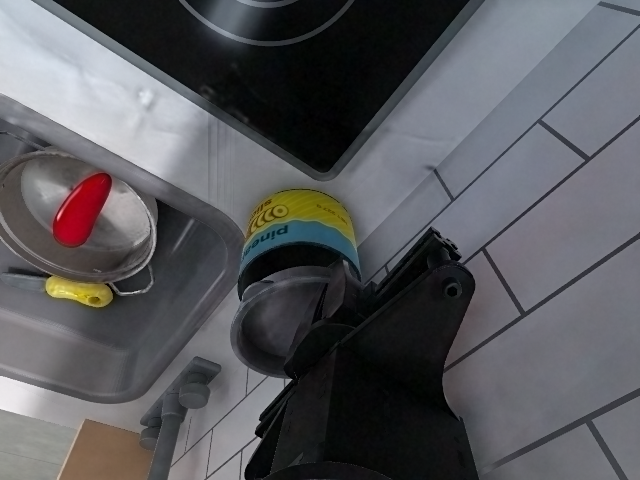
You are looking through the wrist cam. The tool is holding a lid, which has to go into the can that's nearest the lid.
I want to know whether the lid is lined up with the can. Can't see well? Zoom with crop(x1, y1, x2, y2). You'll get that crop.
crop(160, 200, 380, 420)
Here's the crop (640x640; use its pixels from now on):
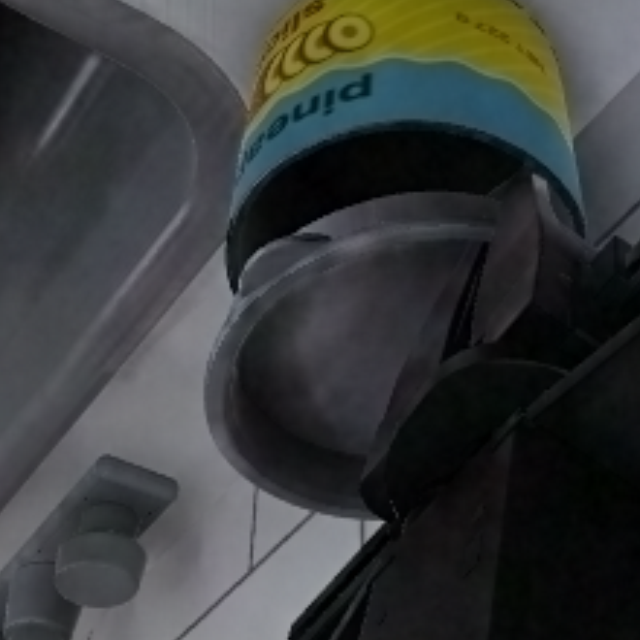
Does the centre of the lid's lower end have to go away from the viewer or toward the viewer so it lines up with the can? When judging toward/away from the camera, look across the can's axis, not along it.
Away
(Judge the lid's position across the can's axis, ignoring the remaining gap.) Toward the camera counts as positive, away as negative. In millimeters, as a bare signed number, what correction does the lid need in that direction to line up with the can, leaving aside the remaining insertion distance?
-3.2
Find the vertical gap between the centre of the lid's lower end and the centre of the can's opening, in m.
0.0188 m
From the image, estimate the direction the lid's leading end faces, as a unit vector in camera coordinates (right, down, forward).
[-0.19, -0.57, 0.80]
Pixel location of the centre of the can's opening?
[408, 265]
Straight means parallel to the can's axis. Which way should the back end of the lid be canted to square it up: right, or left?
It should be canted left.
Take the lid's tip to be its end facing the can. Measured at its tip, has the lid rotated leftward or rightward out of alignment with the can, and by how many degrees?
Leftward, 9°
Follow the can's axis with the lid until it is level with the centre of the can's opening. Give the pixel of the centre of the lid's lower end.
[408, 252]
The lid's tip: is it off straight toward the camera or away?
Away, by 2°.
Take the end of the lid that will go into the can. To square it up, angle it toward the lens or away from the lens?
Toward the lens
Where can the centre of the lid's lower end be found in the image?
[409, 332]
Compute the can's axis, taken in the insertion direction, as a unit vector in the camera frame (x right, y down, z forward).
[-0.04, -0.61, 0.79]
